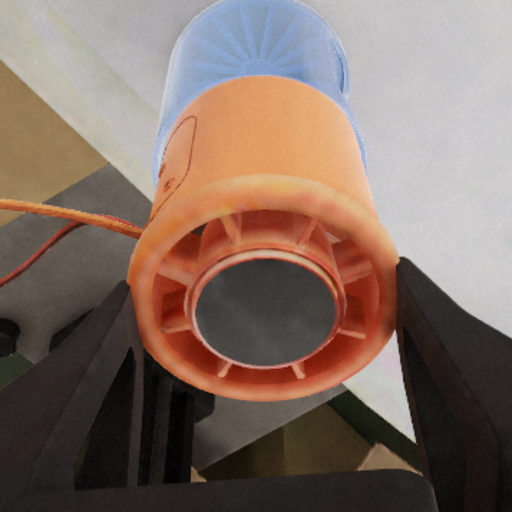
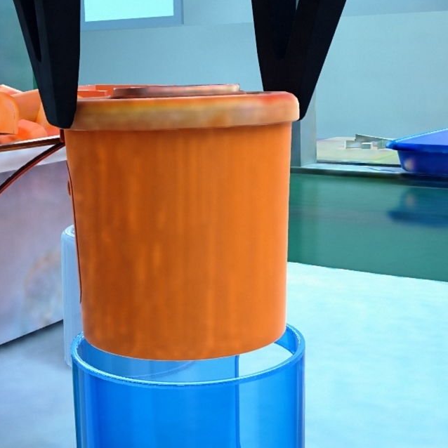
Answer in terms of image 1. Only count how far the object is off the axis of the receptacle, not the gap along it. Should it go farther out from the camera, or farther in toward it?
Farther out from the camera, 4.2 mm.
